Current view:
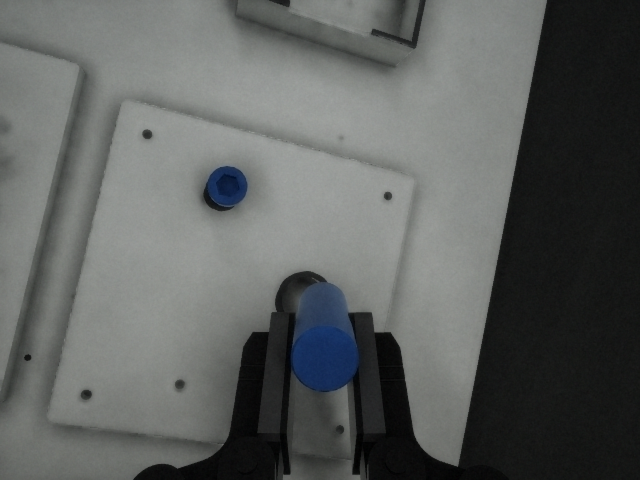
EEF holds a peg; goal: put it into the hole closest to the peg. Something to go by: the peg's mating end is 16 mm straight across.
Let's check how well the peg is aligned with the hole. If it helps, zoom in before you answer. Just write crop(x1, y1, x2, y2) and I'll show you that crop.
crop(220, 170, 450, 400)
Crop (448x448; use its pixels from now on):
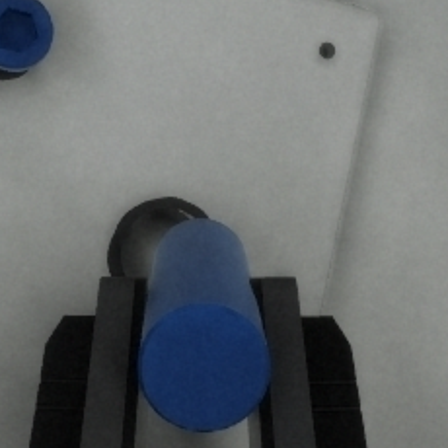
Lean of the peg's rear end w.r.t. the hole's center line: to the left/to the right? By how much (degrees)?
left, 14°
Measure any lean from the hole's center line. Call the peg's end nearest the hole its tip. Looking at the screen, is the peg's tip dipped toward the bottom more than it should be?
No
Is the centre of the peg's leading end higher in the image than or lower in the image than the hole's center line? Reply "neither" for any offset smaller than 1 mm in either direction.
neither
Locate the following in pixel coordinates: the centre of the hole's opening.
[166, 254]
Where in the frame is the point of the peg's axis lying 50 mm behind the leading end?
[201, 368]
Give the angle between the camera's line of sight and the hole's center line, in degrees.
13°
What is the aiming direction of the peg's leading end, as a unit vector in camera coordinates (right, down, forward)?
[0.00, -0.12, 0.99]
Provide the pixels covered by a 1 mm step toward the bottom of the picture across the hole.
5.3
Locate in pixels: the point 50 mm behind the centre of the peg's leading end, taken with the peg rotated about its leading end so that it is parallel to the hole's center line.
[299, 311]
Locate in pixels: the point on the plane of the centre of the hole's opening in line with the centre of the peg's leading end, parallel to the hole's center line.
[176, 252]
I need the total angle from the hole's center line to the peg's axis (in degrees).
16°
